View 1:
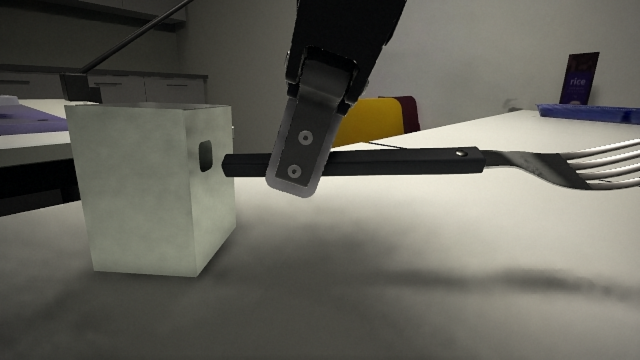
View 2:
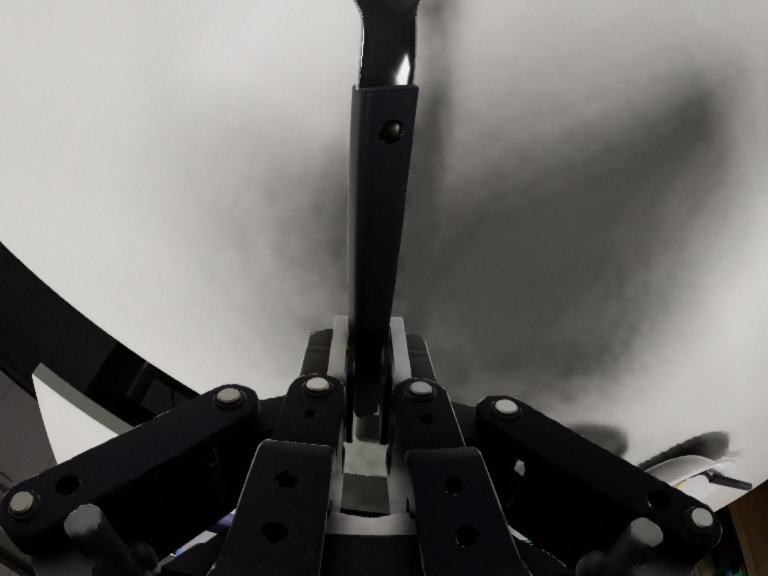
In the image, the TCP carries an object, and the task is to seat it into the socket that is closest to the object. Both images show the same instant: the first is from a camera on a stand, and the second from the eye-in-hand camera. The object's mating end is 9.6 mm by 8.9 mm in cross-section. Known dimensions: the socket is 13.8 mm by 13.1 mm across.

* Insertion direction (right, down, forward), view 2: [-0.09, 0.79, 0.61]
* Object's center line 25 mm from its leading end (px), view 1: (280, 164)
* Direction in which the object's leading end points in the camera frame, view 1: [-1.00, 0.02, 0.05]
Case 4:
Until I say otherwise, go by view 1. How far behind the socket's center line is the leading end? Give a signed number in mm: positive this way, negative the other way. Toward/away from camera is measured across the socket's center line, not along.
+5.6
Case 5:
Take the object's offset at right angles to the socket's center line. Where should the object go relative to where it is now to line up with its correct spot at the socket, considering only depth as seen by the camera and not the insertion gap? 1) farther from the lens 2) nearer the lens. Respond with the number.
2
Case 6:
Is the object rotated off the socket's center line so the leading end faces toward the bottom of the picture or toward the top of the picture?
Down
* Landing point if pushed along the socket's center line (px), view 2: (363, 416)
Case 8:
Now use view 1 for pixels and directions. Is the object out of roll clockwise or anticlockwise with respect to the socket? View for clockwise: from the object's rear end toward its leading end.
Anticlockwise
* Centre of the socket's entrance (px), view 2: (373, 428)
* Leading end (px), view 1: (225, 165)
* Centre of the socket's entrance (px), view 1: (206, 156)
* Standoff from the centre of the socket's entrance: 6.4 mm
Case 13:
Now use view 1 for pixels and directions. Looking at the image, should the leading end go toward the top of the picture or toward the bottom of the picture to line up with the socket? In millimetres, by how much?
3.9 mm up
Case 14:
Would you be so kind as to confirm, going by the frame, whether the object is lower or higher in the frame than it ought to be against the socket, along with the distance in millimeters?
Lower, 3.9 mm
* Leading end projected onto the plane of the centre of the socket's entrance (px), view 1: (211, 165)
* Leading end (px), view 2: (364, 407)
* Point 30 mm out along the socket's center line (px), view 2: (380, 382)
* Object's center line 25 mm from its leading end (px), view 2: (366, 370)
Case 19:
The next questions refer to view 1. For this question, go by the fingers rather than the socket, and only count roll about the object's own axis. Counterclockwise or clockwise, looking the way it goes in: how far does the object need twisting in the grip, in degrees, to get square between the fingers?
clockwise, 23 degrees
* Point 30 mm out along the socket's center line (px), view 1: (275, 159)
